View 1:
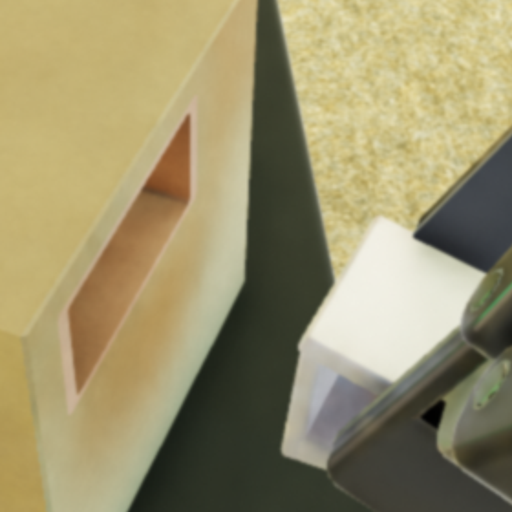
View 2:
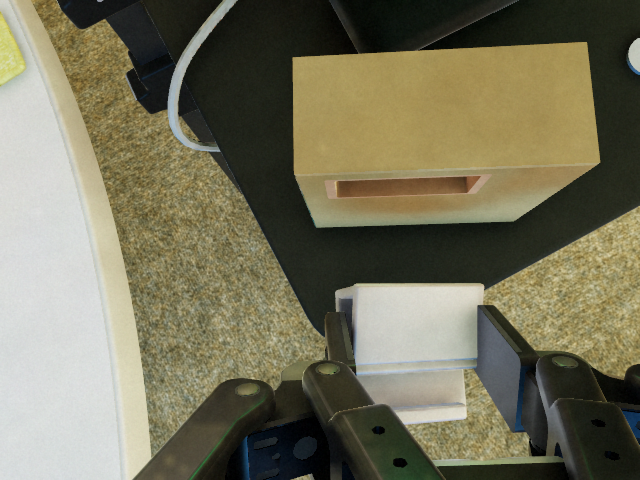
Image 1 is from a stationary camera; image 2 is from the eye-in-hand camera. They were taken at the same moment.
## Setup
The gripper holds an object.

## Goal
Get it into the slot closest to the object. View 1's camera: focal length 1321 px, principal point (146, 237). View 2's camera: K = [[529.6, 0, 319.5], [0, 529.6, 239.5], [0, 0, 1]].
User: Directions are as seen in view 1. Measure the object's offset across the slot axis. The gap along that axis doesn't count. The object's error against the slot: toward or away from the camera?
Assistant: Away
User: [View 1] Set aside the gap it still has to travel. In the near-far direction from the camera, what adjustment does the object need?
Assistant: Move it nearer the camera.
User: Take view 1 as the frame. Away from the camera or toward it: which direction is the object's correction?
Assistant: Toward the camera.
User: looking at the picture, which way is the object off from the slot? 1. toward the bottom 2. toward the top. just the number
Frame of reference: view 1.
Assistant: 1
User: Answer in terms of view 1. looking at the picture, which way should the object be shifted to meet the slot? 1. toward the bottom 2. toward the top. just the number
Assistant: 2
